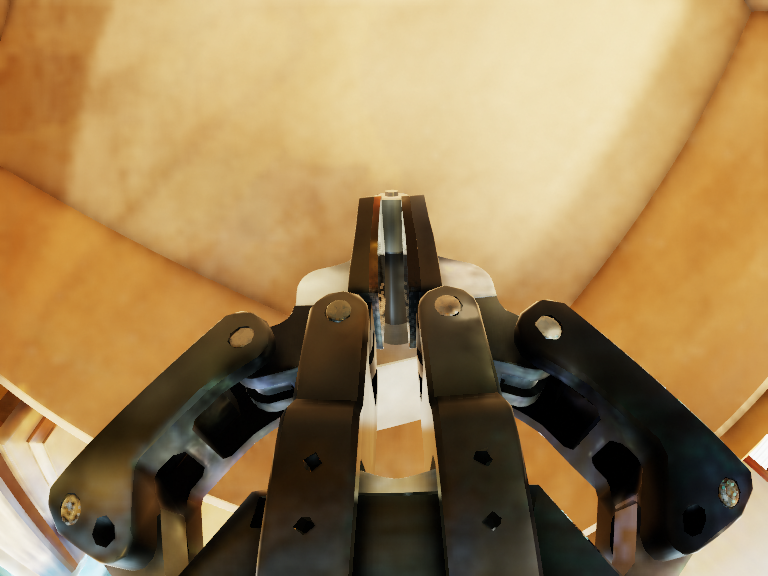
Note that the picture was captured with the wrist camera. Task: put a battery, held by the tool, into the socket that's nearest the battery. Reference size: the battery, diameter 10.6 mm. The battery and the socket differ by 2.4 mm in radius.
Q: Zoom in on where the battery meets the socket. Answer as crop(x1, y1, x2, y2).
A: crop(290, 200, 460, 370)
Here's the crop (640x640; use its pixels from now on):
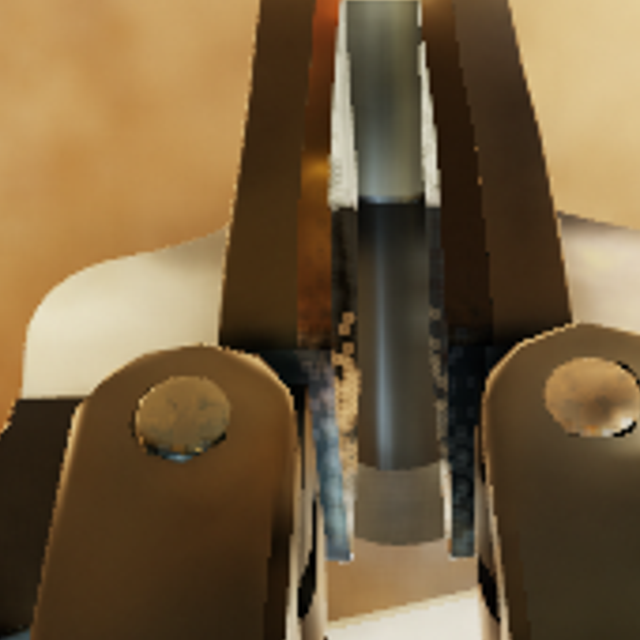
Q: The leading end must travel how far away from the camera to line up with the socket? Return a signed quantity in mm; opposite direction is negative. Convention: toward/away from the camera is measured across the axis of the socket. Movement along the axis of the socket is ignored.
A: 3
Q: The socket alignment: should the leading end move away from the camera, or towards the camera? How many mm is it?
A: away, 3 mm
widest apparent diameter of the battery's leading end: 115 px
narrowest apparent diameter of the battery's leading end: 62 px
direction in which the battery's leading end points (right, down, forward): [0.04, 0.87, 0.48]
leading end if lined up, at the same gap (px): x=402, y=429
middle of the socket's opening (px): x=405, y=496
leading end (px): x=398, y=445
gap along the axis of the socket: 8 mm
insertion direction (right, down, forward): [0.05, 0.87, 0.49]
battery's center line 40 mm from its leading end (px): x=385, y=16
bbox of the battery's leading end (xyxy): [341, 415, 456, 478]
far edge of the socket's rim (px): x=403, y=451
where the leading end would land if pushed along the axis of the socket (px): x=401, y=513
